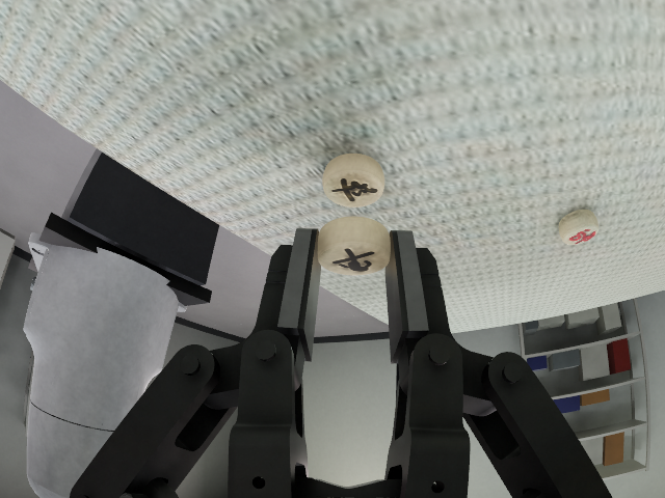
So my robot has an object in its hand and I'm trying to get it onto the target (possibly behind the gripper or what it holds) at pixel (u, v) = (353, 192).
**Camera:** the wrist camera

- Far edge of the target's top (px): x=353, y=208
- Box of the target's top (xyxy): [323, 172, 383, 208]
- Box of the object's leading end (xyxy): [318, 214, 389, 250]
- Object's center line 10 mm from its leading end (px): x=353, y=260
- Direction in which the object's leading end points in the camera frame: [0.04, -0.88, 0.47]
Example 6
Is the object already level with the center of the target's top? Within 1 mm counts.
No
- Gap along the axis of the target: 22.7 mm
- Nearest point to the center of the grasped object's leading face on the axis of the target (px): x=352, y=242
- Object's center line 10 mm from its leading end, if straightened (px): x=353, y=260
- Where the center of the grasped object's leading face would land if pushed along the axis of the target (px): x=355, y=181
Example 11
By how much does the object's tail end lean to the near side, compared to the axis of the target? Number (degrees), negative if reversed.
1.2
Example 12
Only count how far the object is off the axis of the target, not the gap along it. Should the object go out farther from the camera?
Yes
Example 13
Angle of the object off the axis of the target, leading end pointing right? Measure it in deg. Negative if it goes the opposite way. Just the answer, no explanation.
-0.7
